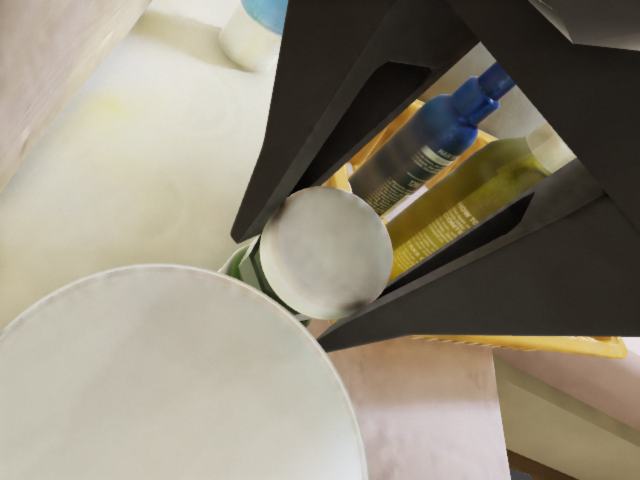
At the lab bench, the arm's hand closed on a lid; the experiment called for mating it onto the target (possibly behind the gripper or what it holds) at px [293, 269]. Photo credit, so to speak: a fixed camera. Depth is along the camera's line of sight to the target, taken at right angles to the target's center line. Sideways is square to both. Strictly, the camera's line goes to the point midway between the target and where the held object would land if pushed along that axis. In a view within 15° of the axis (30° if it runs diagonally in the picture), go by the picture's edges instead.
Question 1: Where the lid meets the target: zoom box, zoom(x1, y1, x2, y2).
zoom(190, 100, 440, 350)
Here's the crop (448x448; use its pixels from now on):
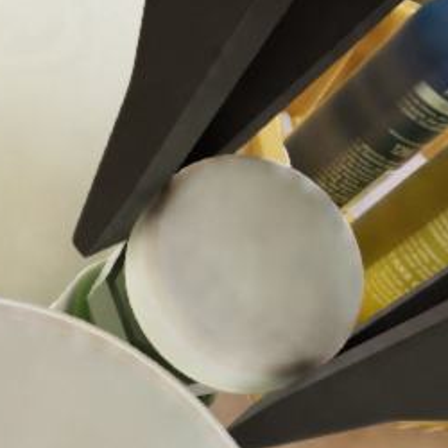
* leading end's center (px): [235, 281]
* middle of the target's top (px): [186, 303]
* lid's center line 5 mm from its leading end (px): [249, 268]
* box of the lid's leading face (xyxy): [124, 178, 337, 393]
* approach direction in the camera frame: [-0.56, 0.51, 0.65]
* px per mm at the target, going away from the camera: 4.7
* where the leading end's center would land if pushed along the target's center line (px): [188, 322]
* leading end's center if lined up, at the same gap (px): [232, 262]
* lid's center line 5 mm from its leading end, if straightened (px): [255, 263]
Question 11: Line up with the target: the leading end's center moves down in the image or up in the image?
up
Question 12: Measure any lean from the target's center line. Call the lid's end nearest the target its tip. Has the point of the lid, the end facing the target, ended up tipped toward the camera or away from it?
Away from it
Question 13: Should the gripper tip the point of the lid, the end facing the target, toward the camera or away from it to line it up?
Toward the camera
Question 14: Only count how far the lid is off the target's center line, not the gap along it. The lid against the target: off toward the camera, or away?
toward the camera
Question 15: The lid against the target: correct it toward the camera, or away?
away
